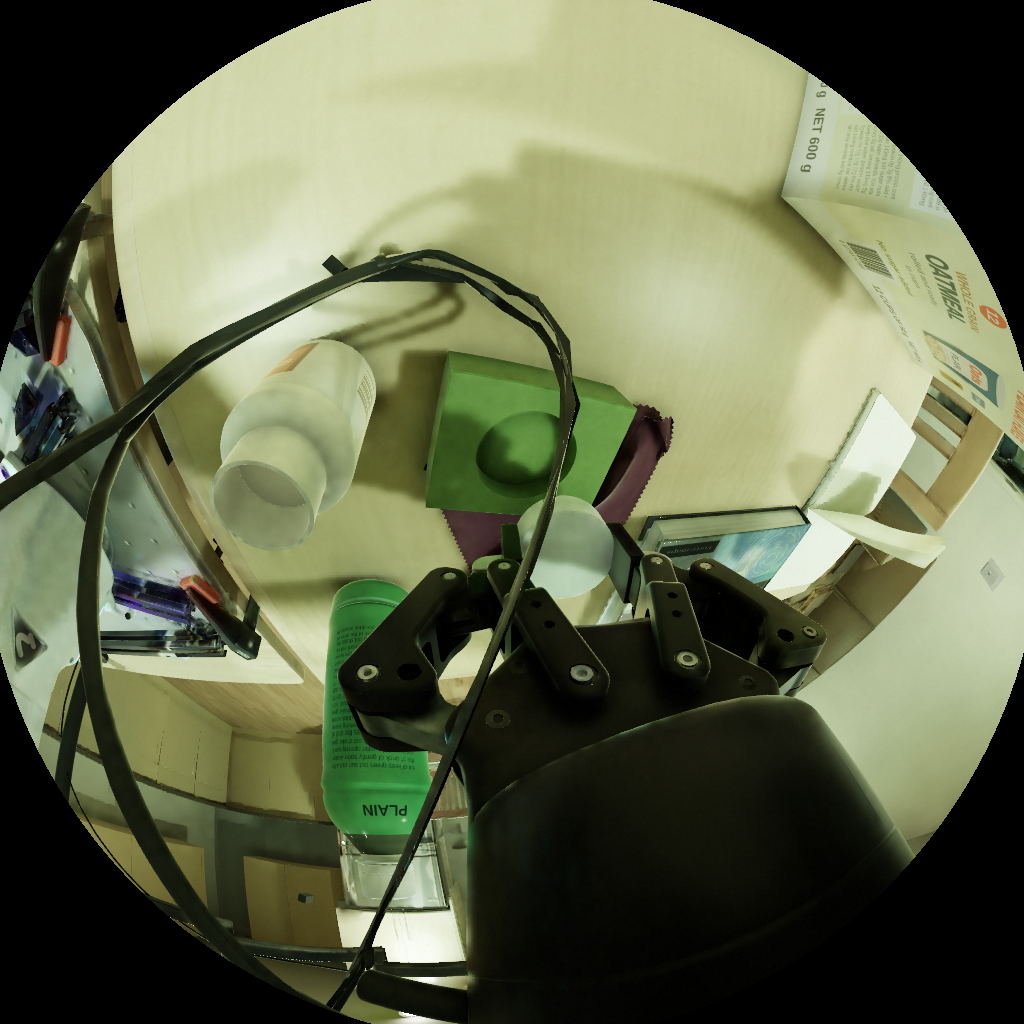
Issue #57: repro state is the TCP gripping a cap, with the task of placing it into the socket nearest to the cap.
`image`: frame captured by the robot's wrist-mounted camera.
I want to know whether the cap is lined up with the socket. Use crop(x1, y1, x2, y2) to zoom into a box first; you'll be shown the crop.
crop(420, 310, 710, 600)
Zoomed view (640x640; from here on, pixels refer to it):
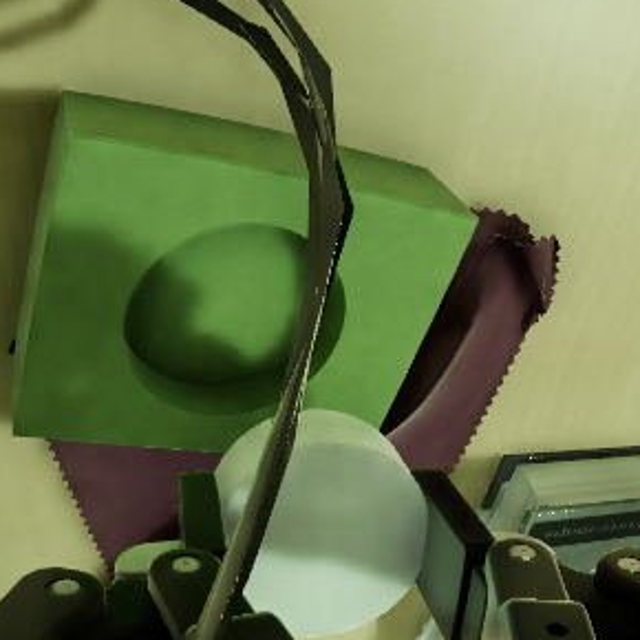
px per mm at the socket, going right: 4.8
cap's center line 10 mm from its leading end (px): (316, 527)
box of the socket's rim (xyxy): [122, 223, 345, 415]
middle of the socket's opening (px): (236, 326)

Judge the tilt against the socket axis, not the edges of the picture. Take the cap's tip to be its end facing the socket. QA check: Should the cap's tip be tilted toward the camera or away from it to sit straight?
The tip should be tilted 22° toward the camera.
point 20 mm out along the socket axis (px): (260, 383)
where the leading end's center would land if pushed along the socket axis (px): (280, 433)
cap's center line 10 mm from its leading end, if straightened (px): (322, 539)
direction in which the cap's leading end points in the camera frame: [-0.04, -0.37, 0.93]
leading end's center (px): (308, 505)

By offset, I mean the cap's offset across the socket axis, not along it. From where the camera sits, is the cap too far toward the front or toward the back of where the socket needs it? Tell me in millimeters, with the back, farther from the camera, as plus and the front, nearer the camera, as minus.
+33.6 mm

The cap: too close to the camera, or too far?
Too far
